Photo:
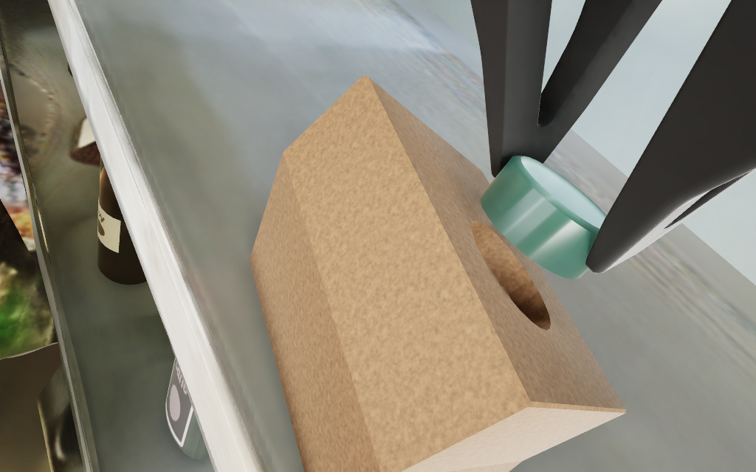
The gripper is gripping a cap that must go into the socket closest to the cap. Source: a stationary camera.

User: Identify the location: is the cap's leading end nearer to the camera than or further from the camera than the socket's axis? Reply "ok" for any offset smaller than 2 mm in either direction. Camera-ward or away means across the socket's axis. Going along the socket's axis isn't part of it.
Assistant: ok
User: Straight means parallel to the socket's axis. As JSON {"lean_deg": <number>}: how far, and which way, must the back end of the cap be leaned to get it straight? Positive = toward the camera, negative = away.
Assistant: {"lean_deg": -8}
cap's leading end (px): (530, 233)
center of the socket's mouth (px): (511, 272)
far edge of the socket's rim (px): (521, 264)
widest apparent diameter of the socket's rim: 132 px
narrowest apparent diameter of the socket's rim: 30 px
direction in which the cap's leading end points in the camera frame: [-0.53, 0.72, 0.45]
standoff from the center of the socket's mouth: 9 mm
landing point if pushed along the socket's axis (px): (497, 255)
